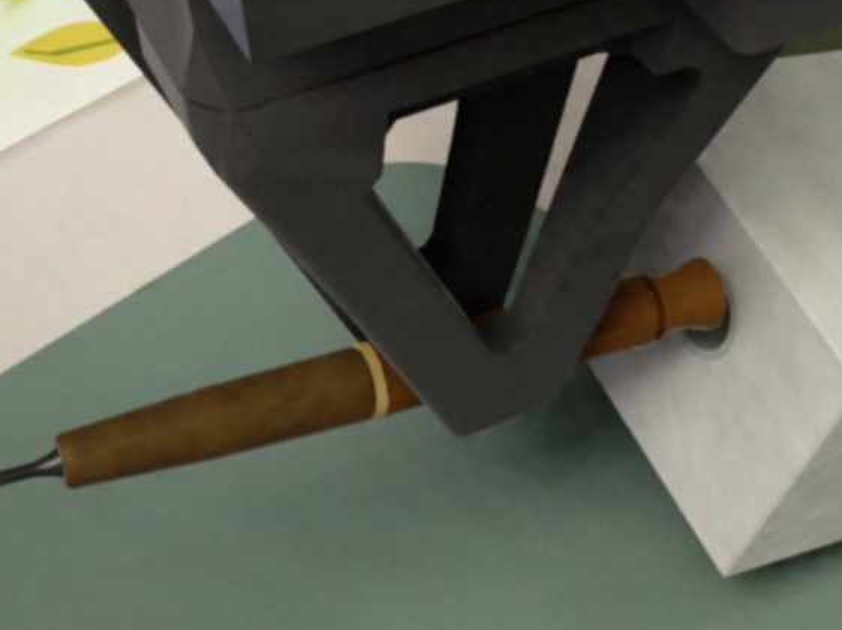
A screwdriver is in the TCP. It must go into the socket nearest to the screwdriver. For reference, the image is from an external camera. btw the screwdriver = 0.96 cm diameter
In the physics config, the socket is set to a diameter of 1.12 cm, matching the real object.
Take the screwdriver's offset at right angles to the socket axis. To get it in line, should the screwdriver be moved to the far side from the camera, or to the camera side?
To the far side from the camera, 8 mm.
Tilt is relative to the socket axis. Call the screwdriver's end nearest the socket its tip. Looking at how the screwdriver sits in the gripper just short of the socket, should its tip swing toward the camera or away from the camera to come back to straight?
Its tip should swing 12° away from the camera.
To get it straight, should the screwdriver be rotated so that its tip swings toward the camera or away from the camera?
Away from the camera
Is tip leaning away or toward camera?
toward
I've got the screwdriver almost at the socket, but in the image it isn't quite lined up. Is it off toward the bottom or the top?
top
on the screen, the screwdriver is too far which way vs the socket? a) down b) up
b
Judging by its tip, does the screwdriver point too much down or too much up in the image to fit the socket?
up
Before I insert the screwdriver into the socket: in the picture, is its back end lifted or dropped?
Dropped
